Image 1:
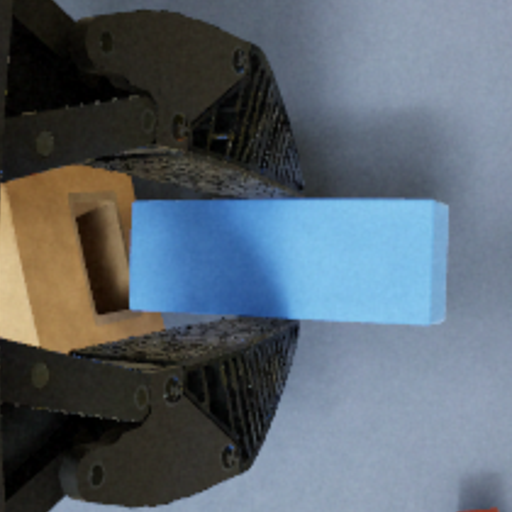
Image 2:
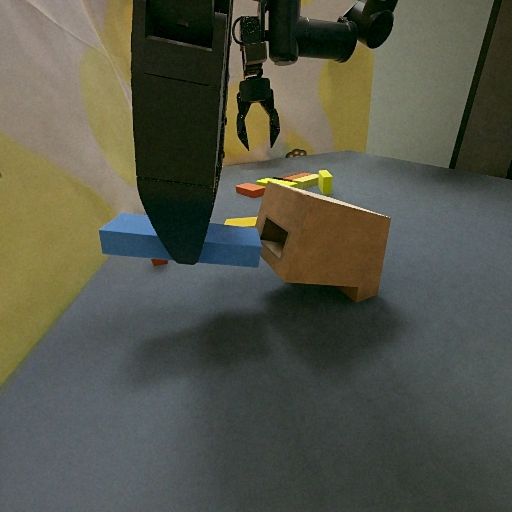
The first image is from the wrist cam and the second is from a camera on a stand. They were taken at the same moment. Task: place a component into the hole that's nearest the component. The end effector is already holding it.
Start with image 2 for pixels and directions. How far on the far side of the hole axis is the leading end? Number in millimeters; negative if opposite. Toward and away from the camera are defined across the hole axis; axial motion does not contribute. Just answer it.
4.9
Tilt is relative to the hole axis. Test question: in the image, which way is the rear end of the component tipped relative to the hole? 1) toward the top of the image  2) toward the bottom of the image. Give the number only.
2
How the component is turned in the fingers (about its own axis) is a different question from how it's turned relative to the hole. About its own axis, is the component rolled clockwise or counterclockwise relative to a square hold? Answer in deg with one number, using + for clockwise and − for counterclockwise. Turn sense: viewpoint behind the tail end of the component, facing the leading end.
1
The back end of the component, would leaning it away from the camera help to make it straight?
No
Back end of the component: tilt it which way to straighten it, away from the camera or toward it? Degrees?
Toward the camera, 17°
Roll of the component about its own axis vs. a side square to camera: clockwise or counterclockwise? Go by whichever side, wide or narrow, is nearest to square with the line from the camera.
clockwise
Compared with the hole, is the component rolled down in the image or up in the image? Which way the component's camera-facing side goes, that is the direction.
down
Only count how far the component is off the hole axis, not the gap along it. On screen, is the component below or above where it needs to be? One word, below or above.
below
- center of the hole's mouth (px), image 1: (105, 256)
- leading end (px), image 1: (144, 255)
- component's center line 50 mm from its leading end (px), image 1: (308, 259)
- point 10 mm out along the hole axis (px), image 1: (129, 246)
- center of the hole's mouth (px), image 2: (272, 236)
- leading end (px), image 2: (258, 246)
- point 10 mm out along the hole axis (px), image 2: (257, 234)
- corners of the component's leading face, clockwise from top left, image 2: (257, 227), (262, 246), (258, 268), (254, 247)
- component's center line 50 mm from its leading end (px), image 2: (173, 238)
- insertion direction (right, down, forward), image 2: [0.89, 0.10, 0.44]
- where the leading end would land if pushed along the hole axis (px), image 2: (266, 248)
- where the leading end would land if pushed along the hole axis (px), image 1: (129, 261)
